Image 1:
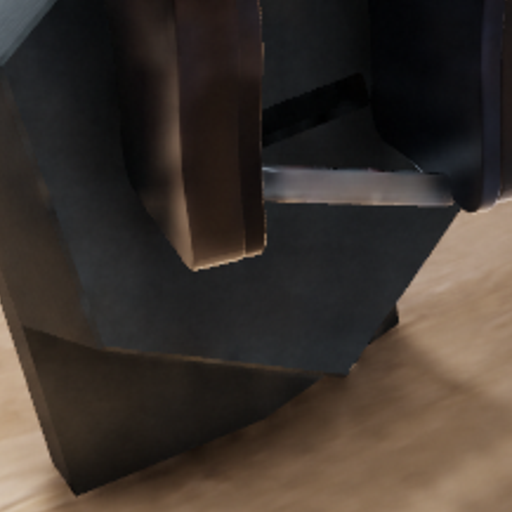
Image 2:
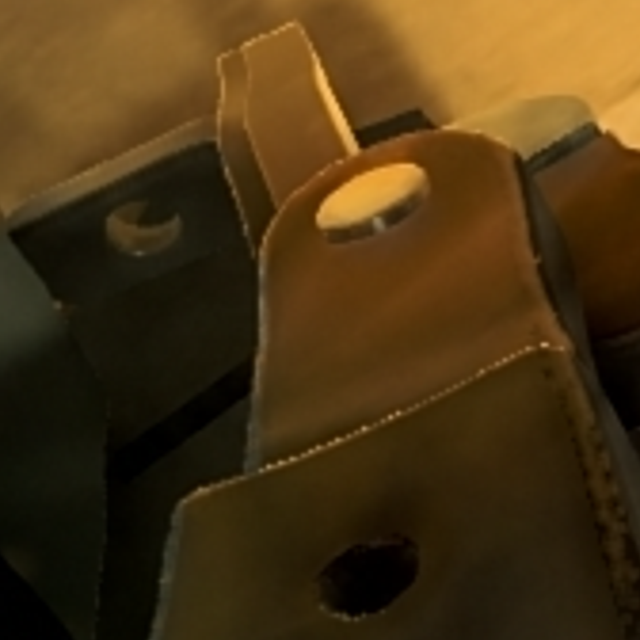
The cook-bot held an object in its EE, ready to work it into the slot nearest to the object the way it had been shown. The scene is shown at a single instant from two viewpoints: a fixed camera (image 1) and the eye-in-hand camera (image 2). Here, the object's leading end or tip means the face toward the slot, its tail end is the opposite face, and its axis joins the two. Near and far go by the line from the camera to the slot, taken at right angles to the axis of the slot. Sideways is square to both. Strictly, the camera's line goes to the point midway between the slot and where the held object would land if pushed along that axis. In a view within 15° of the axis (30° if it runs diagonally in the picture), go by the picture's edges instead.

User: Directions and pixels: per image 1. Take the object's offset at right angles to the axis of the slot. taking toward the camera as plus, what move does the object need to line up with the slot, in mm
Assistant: -1.3 mm

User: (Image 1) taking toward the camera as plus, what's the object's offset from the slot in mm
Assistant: +1.3 mm

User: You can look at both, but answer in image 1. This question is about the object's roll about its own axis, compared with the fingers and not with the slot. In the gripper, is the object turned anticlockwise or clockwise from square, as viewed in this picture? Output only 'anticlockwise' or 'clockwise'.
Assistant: clockwise

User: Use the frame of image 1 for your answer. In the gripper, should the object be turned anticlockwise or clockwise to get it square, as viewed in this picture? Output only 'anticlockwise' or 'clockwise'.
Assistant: anticlockwise

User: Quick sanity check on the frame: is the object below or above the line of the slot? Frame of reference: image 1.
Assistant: Below

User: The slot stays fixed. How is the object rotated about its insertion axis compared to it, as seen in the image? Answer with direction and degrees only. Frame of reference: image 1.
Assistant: clockwise 22 degrees
